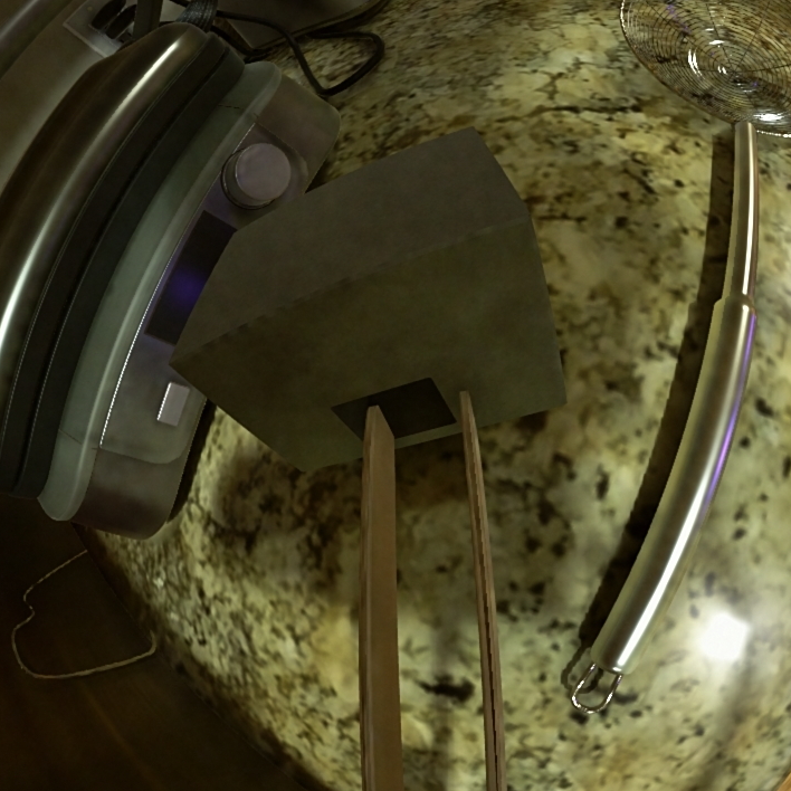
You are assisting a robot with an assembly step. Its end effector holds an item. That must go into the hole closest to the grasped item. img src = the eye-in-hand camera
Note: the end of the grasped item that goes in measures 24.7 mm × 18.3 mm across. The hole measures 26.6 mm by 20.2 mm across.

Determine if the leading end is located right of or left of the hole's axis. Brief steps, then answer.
Leading end at (423, 415), hole at (395, 415)
Gap along the axis ≈ 0.8 mm
Pushed straight in, it lands at (423, 413)
Its miss has a component of 28.4 px right
Scale that way ≈ 3.97 px/mm
Offset = 28.4 / 3.97 = 7.2 mm
=> Right

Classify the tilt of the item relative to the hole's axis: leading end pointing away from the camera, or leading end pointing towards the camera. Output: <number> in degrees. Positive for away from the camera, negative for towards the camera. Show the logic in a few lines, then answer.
Leading end at (423, 415)
50 mm back along its center line: (432, 622)
If it were straight, that would be at (438, 622)
The difference has a component of 0.5 px towards the camera
At about 0.57 px/mm, that's 0.5 / 0.57 = 0.9 mm
Its rear end leans asin(0.9 / 50) = 1° that way, so its leading end points away from the camera
=> +1

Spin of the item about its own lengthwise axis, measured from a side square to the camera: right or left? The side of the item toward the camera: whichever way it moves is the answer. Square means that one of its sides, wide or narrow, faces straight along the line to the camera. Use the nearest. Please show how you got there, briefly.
Across its leading end, its midline runs from (376, 423) to (472, 407)
Square to the camera, that would run from (374, 417) to (472, 413)
So it's rolled about 11° left
=> Left

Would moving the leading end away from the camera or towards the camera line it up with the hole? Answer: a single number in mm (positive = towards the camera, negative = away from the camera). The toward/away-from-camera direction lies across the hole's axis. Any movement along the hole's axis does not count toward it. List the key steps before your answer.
Leading end at (423, 415), hole at (395, 415)
Gap along the axis ≈ 0.8 mm
Pushed straight in, it lands at (423, 413)
Its miss has a component of 1.1 px towards the camera
Scale that way ≈ 2.32 px/mm
Offset = 1.1 / 2.32 = 0.5 mm
=> -0.5

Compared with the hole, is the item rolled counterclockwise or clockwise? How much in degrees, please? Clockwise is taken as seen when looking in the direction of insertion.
9 degrees clockwise

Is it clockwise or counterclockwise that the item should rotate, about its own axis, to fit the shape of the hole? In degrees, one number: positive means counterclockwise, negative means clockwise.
+9

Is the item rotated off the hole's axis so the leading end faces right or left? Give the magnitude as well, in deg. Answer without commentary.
1 degree right

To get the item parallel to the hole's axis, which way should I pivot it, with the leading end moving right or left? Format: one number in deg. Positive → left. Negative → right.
+1
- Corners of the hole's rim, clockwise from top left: (329, 407), (430, 376), (457, 422), (367, 446)
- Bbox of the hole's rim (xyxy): [329, 376, 457, 446]
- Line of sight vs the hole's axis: 54 degrees
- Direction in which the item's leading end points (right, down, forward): [-0.03, -0.80, 0.59]
